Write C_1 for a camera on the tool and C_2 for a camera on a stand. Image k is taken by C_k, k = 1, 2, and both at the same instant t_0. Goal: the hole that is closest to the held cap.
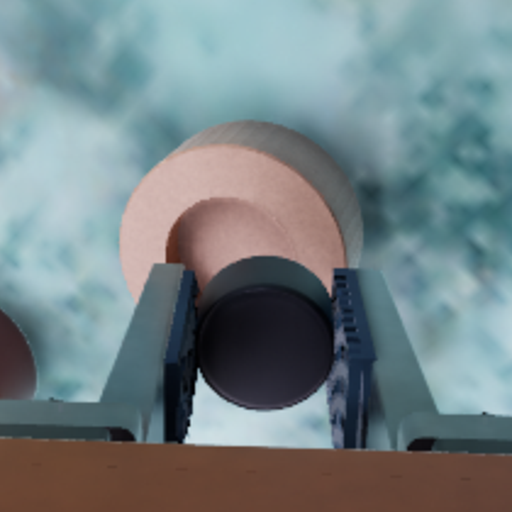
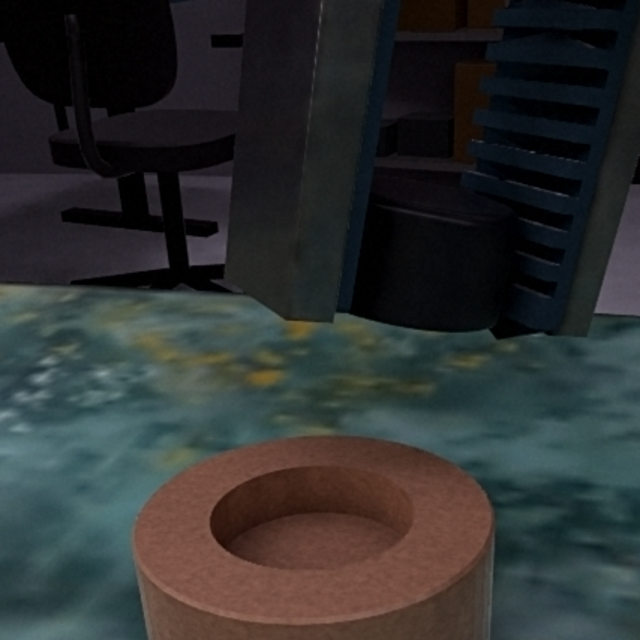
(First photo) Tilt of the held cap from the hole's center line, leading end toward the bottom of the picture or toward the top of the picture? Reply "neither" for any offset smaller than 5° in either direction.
neither

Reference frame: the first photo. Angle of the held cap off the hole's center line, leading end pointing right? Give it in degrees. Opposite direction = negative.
-14

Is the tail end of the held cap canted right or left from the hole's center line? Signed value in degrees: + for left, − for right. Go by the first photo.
-14
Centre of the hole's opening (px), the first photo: x=229, y=262
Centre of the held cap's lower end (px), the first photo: x=265, y=318
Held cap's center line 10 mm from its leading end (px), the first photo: x=264, y=342
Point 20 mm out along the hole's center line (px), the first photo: x=202, y=298
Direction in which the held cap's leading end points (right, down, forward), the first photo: [0.04, -0.47, 0.88]
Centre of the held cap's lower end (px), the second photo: x=399, y=302
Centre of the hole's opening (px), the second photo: x=312, y=513
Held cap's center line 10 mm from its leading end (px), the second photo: x=416, y=225
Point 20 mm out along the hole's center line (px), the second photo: x=303, y=381
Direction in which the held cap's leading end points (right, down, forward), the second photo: [-0.16, 0.87, 0.46]
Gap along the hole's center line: 28 mm
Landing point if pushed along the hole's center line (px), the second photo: x=401, y=486
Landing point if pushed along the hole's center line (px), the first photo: x=296, y=265
